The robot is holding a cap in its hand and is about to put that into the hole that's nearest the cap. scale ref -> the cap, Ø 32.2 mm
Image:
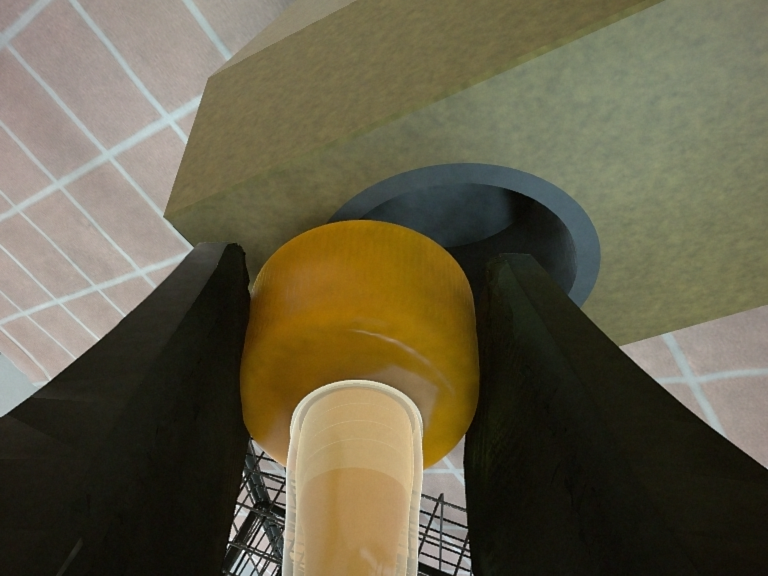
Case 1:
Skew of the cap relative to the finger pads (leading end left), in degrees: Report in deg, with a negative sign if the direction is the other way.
-2

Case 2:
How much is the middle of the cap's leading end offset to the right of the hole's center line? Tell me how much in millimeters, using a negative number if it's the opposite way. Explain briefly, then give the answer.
Leading end at (362, 312), hole at (453, 279)
Gap along the axis ≈ 6.5 mm
Pushed straight in, it lands at (363, 279)
Its miss has a component of 89.6 px left
Scale that way ≈ 6.57 px/mm
Offset = 89.6 / 6.57 = 13.6 mm
So: -13.6

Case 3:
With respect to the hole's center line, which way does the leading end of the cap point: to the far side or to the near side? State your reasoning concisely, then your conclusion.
If it were straight, the cap would be seen about 50° from end-on
It's seen about 37° from end-on
Its tail end leans 50 - 37 = 13° to the near side, so its leading end points to the far side
So: Far side
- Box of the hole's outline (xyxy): [330, 183, 577, 352]
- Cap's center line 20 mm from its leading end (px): (356, 411)
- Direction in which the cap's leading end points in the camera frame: [0.01, -0.58, 0.82]
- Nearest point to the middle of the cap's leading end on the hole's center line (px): (456, 311)
